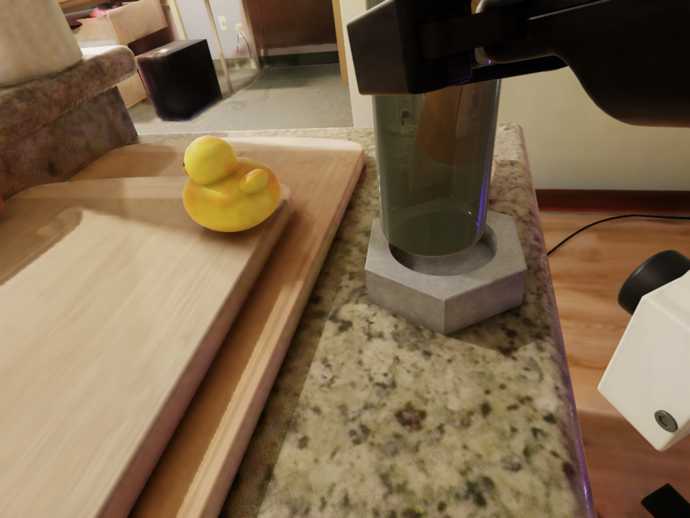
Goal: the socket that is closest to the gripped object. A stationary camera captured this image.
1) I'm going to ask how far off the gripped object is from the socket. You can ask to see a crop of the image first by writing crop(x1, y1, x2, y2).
crop(360, 50, 630, 320)
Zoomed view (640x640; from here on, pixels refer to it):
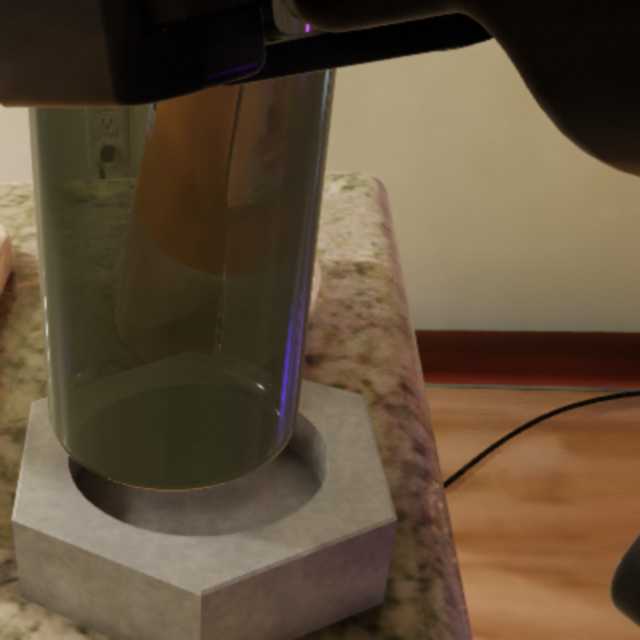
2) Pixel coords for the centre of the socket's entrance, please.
(195, 453)
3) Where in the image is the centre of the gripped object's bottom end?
(170, 427)
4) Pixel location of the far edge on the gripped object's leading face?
(171, 370)
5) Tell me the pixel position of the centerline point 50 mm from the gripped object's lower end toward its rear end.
(173, 267)
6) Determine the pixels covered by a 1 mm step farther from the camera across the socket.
2.1
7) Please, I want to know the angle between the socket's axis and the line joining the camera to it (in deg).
54°
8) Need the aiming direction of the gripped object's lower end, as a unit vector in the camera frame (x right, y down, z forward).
[0.11, 0.78, 0.62]
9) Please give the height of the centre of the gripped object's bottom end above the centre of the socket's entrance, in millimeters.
4 mm
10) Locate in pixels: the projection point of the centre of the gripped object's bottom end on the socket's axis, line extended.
(195, 442)
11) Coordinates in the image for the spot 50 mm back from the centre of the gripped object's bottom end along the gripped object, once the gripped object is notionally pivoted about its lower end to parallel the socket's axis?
(170, 267)
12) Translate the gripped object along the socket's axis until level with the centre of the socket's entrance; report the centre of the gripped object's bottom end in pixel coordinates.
(170, 438)
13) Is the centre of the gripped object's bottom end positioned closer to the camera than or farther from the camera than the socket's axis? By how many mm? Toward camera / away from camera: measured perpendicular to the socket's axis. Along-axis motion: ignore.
farther, 7 mm
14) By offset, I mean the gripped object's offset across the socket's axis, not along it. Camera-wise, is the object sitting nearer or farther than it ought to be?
farther
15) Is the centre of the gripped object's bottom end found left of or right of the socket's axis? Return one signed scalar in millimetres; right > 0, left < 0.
-7
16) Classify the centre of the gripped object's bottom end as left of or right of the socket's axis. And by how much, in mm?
left, 7 mm
